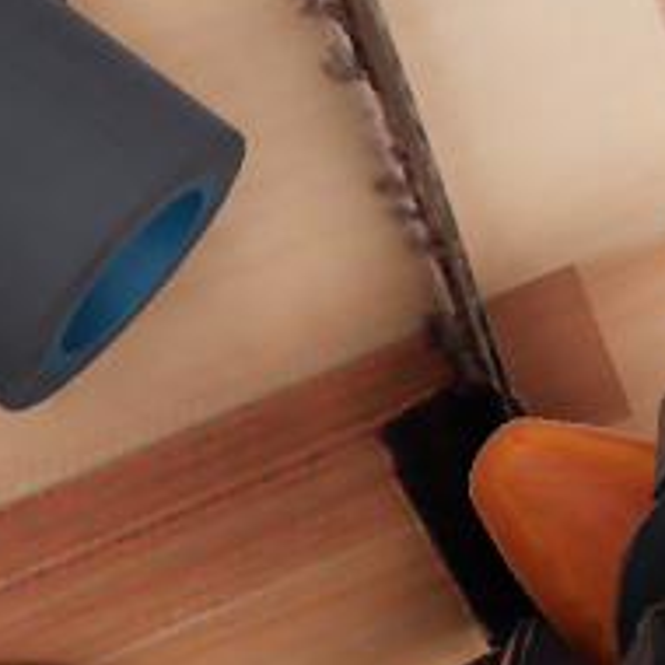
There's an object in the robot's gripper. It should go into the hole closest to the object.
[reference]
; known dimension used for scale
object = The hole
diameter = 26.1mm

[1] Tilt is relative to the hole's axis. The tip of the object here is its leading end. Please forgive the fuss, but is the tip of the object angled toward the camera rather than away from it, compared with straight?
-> No

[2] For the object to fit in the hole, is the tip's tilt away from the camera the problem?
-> Yes

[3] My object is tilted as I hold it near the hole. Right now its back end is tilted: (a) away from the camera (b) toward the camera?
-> b

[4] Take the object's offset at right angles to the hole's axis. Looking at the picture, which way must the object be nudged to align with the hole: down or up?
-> Down

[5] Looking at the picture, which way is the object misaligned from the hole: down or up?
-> Up

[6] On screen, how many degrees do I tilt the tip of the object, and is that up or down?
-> 3°, up
